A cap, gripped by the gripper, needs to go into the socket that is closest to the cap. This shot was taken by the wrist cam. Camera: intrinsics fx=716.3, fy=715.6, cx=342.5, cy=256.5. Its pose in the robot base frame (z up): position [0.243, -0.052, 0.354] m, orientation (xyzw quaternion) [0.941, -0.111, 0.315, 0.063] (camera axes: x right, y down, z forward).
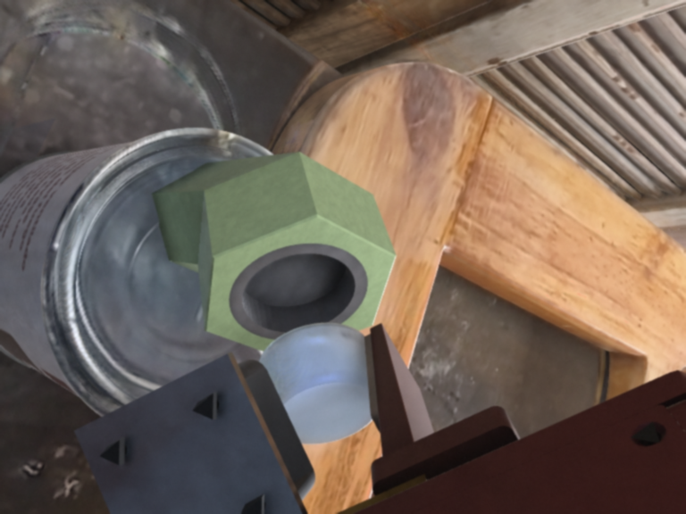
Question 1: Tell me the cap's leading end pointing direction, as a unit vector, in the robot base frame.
[0.41, 0.56, -0.72]
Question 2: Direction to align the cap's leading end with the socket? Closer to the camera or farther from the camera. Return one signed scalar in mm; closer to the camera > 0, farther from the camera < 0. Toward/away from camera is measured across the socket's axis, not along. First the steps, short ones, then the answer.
Leading end at [315, 360], socket at [299, 294]
Gap along the axis ≈ 19.9 mm
Pushed straight in, it lands at [302, 307]
Its miss has a component of 12.4 px farther from the camera
Scale that way ≈ 2.28 px/mm
Offset = 12.4 / 2.28 = 5.4 mm
=> +5.4
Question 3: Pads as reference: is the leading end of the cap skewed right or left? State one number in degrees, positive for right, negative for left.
+1
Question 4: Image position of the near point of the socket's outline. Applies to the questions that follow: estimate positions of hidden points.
[290, 255]
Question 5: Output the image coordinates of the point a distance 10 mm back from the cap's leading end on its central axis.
[321, 390]
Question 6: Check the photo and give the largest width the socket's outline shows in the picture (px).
114
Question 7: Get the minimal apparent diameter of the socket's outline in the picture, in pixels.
76
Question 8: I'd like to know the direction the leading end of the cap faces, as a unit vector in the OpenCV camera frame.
[-0.21, -0.68, 0.70]
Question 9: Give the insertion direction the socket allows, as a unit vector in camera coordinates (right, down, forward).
[-0.21, -0.69, 0.69]
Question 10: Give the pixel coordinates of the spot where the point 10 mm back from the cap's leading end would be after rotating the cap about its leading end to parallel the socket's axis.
[322, 390]
